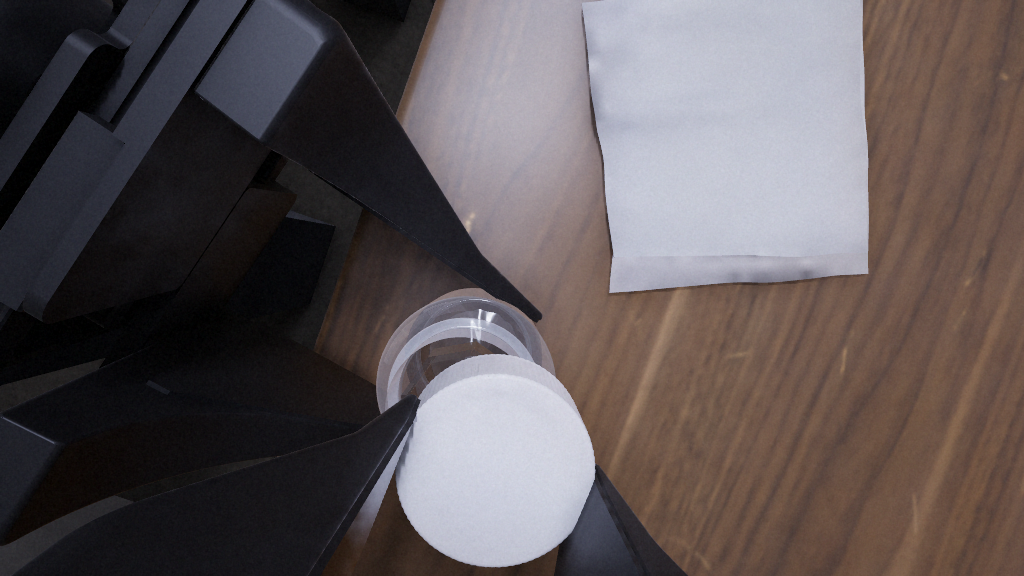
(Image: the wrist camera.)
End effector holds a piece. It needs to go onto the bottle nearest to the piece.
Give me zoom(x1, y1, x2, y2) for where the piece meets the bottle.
zoom(330, 246, 660, 576)
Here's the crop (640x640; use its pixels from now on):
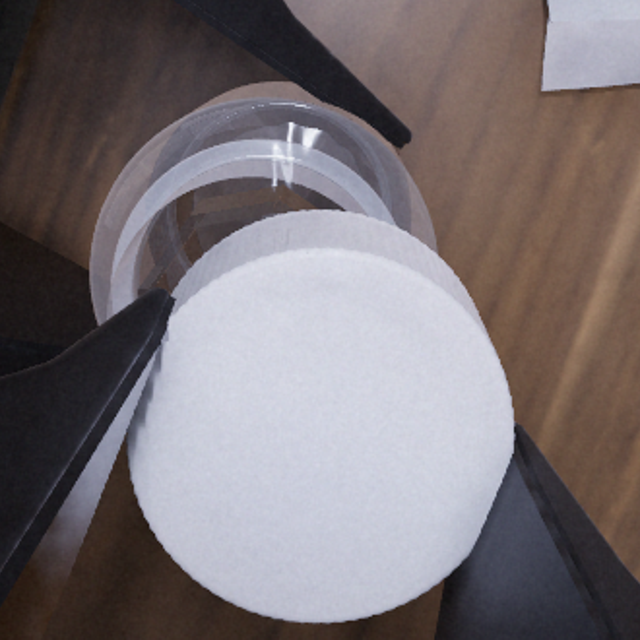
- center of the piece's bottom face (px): (320, 376)
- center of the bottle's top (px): (254, 316)
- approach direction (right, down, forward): [-0.03, -0.05, 1.00]
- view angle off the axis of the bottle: 14.2 deg
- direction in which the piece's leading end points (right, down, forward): [-0.03, -0.10, 0.99]

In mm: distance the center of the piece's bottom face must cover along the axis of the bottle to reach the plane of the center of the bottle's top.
Can't tell exactly from nearly end-on: about 0 to 14 mm. A look from the side would help.
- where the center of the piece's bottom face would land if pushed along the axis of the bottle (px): (320, 367)

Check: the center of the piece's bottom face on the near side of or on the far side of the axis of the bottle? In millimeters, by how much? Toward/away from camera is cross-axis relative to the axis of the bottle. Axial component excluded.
far side, 5 mm

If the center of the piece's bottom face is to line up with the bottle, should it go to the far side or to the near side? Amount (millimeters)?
near side, 5 mm

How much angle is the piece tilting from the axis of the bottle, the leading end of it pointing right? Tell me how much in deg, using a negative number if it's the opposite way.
-0.8

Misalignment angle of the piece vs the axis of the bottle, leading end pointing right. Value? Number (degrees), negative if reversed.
-0.8

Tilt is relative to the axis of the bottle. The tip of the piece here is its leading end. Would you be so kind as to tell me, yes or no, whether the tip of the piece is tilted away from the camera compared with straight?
No
